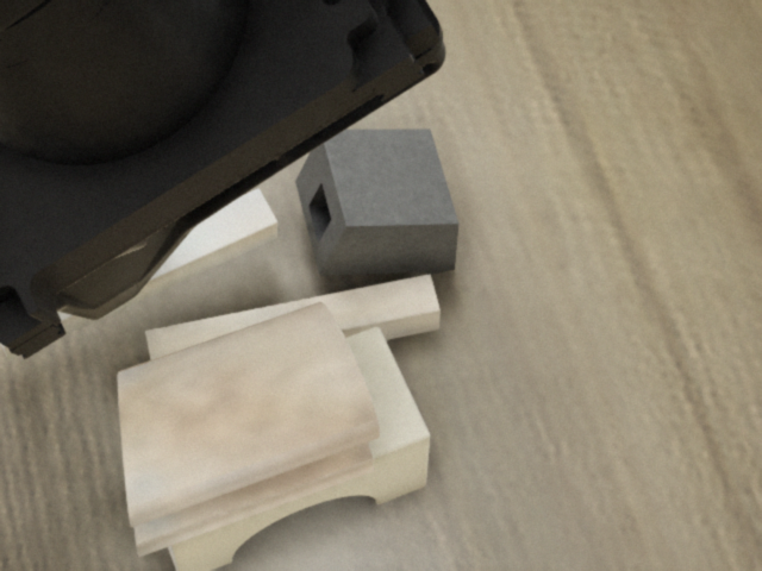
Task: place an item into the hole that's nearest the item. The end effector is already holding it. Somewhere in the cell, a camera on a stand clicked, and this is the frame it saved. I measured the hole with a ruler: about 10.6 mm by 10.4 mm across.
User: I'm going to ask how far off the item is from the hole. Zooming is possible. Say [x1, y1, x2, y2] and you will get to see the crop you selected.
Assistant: [120, 80, 350, 310]
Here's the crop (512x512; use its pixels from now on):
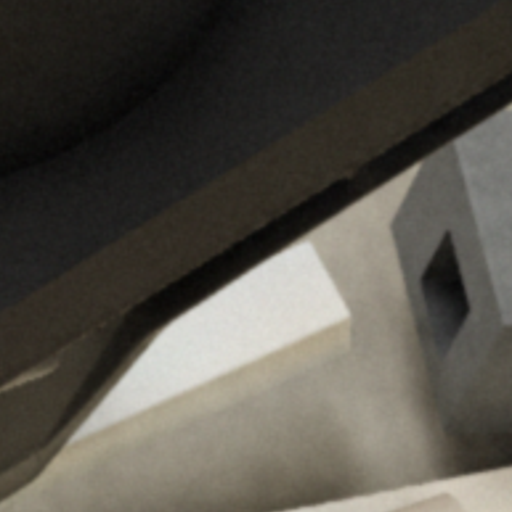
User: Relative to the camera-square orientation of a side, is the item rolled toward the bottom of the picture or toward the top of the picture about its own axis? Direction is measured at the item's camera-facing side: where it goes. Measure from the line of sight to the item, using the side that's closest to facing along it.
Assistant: up
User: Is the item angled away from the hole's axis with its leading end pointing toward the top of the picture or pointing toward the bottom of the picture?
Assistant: up
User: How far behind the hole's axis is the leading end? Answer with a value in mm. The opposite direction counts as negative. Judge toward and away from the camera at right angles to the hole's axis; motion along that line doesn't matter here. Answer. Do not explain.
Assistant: 6
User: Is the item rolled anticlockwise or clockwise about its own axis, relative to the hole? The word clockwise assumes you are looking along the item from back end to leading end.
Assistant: clockwise
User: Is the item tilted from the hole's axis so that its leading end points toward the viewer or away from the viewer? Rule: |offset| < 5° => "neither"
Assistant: toward
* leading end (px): (330, 295)
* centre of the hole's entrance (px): (444, 295)
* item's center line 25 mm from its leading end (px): (117, 392)
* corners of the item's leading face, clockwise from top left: (309, 238), (352, 315), (351, 352), (309, 276)
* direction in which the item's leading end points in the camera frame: [0.88, -0.42, 0.22]
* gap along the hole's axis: 11 mm
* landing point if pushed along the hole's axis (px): (426, 293)
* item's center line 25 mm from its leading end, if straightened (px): (104, 300)
